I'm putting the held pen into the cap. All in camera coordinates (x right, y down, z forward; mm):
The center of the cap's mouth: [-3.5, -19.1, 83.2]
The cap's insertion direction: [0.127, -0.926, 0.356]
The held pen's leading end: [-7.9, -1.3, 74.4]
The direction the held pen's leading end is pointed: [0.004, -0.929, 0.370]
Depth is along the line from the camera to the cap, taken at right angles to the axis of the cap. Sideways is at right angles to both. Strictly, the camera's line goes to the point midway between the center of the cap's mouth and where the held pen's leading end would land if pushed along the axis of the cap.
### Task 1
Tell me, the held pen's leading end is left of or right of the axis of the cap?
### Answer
Left

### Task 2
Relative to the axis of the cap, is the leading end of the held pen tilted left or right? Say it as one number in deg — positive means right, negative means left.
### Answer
-7

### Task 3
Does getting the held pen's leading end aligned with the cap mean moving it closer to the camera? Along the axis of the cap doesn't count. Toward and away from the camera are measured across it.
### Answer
No

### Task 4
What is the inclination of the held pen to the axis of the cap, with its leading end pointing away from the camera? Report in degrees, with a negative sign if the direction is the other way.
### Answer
+2
